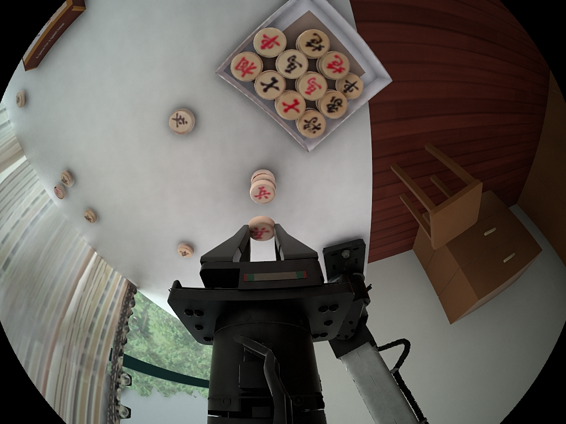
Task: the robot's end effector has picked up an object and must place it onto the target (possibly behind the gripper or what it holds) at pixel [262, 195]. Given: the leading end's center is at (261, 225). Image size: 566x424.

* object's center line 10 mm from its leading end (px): (261, 232)
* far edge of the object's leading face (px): (261, 234)
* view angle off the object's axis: 45°
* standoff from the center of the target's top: 32.0 mm
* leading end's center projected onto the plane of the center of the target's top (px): (261, 204)
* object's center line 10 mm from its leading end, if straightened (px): (261, 232)
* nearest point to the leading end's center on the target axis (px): (262, 215)
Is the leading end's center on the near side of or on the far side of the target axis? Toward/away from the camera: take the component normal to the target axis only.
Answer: far side
